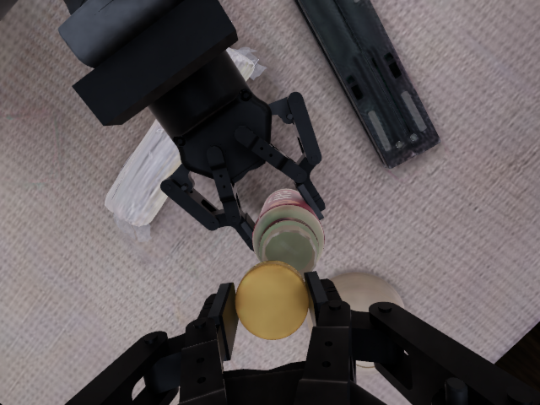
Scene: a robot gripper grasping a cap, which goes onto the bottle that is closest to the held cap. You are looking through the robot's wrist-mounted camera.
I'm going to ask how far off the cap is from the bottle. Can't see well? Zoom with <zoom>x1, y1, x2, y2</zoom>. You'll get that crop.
<zoom>160, 190, 360, 390</zoom>
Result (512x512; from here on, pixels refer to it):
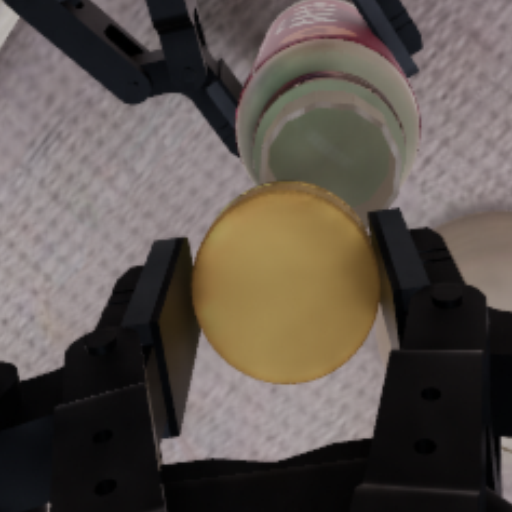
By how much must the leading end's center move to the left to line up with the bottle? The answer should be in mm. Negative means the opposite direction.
-9.6
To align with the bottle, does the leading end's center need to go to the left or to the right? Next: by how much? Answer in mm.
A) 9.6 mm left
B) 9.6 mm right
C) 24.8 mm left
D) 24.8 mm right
B
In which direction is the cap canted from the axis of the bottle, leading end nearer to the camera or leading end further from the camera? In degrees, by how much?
further, 14°
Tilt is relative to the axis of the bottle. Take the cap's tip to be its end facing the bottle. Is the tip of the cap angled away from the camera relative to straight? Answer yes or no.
yes
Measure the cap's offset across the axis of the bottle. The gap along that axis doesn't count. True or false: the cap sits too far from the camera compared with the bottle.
True
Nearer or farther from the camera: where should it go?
nearer
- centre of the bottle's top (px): (330, 172)
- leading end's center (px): (287, 269)
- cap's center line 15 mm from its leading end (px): (285, 284)
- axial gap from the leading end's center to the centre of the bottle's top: 11.3 mm
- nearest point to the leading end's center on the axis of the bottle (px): (331, 188)
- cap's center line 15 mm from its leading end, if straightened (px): (285, 302)
